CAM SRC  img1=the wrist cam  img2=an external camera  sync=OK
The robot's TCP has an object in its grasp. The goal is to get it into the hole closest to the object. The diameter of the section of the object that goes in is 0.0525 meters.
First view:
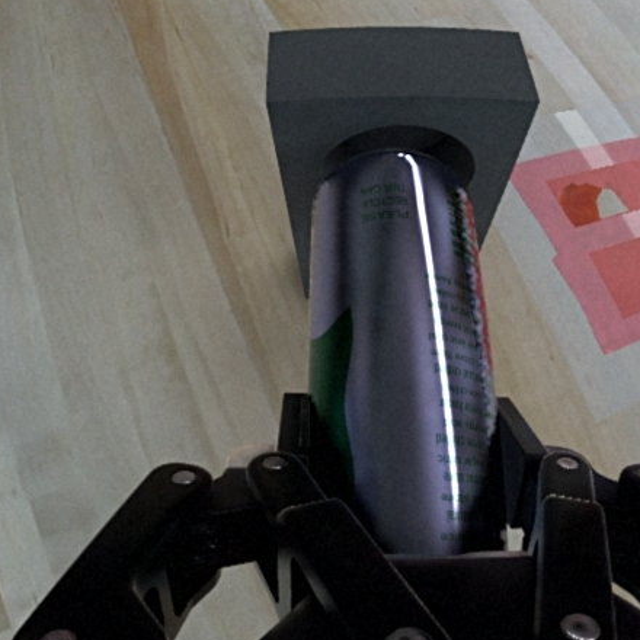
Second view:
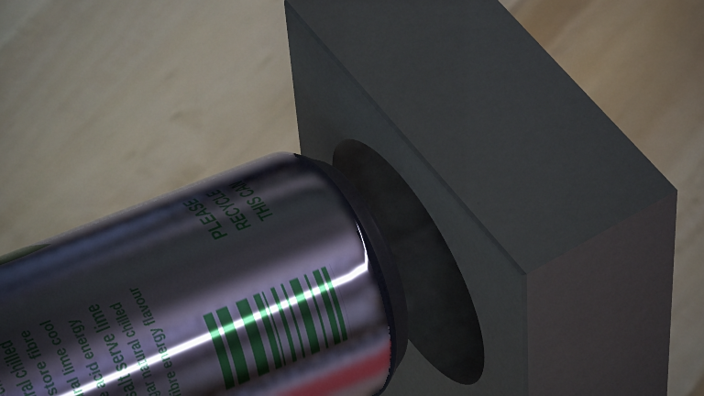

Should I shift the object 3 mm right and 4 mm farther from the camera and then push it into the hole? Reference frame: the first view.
Not yet. Tilt the object's back end 8.6° farther from the camera, pivoting on its leading end. Then make that move, and slide it straight in.
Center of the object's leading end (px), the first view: (390, 193)
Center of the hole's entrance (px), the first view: (398, 174)
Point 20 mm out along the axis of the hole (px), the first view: (402, 221)
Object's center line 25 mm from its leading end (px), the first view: (394, 251)
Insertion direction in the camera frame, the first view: [-0.03, -0.98, 0.19]
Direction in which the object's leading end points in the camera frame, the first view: [0.00, -0.94, 0.33]
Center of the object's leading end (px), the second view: (351, 264)
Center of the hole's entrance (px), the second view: (406, 262)
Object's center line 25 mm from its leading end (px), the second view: (240, 309)
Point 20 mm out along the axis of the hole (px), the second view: (321, 309)
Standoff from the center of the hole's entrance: 11 mm
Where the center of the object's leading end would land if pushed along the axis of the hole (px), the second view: (395, 240)
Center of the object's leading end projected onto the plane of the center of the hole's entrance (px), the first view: (388, 168)
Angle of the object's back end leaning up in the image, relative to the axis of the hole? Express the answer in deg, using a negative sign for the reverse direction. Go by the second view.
6.2
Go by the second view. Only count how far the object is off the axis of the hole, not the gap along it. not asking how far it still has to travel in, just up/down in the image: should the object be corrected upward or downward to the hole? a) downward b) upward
a
